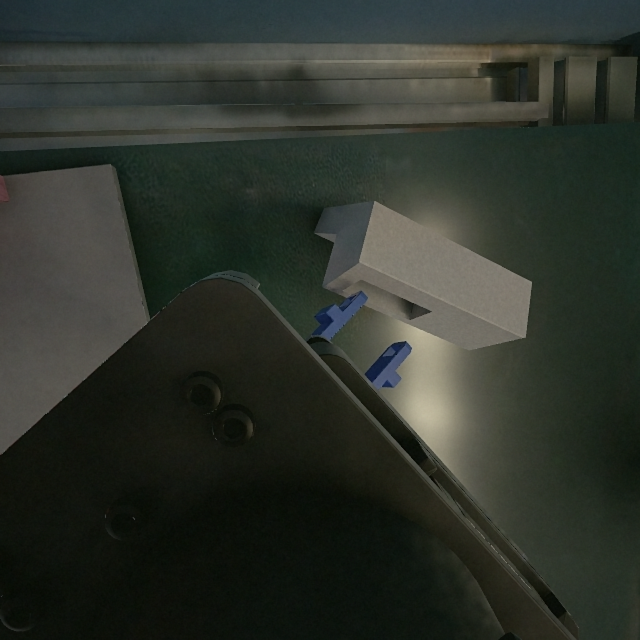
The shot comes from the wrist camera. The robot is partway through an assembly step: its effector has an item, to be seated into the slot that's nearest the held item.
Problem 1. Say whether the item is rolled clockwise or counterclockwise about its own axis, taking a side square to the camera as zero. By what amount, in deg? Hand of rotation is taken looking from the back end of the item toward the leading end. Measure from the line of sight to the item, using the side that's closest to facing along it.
clockwise, 15°
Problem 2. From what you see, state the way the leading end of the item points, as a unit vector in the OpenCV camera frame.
[0.66, -0.67, 0.33]
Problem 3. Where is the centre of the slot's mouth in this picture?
(386, 301)
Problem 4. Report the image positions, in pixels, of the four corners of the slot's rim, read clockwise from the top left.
(342, 290), (361, 279), (432, 311), (409, 320)
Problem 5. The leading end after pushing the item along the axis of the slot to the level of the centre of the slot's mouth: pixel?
(386, 301)
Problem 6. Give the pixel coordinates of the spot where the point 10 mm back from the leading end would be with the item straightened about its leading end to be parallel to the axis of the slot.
(376, 344)
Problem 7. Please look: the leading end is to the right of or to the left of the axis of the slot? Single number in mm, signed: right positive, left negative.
-0.2
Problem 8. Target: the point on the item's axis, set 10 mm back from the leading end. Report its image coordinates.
(365, 338)
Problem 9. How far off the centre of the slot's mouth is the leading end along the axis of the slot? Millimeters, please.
8.5 mm
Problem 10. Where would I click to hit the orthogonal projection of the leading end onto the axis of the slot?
(382, 320)
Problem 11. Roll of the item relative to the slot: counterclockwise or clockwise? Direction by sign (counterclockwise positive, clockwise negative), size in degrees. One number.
0
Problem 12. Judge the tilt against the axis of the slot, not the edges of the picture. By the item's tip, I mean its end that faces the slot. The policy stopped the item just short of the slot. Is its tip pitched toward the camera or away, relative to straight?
Its tip is pitched away from the camera.
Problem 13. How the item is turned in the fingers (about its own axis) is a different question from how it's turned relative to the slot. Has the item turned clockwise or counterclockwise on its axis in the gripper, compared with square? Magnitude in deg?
counterclockwise, 1°
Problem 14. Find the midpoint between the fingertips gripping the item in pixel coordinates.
(289, 418)
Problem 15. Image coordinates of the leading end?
(381, 320)
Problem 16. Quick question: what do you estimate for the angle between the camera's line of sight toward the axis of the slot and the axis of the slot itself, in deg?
66°
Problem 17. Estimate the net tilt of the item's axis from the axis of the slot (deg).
27°
